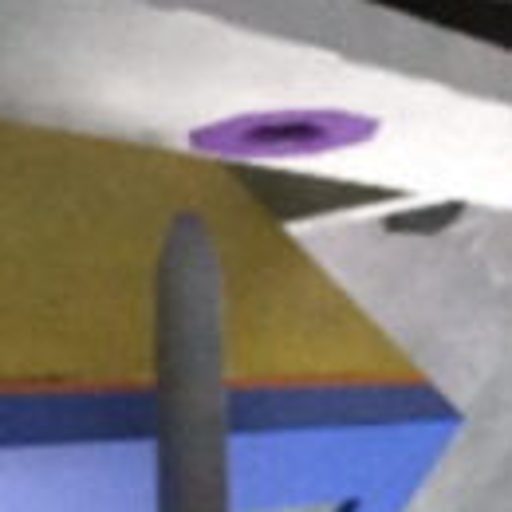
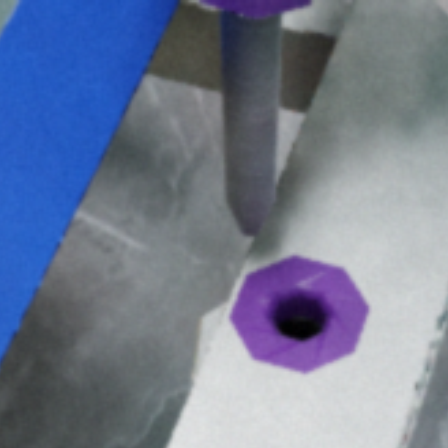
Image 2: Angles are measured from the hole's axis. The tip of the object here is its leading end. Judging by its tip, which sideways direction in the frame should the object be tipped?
Right

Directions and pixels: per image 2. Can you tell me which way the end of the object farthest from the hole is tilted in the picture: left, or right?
Right

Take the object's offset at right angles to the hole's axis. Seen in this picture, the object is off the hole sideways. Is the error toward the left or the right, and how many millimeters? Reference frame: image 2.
Toward the left, 6 mm

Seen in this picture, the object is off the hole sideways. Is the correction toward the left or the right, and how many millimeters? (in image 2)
Toward the right, 6 mm

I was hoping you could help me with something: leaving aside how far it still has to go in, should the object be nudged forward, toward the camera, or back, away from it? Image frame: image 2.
forward

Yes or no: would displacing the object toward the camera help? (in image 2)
Yes

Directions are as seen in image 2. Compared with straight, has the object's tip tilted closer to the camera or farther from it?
Closer to the camera.

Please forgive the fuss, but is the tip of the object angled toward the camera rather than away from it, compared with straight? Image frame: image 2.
Yes

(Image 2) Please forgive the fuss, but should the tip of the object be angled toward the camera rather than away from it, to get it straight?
No
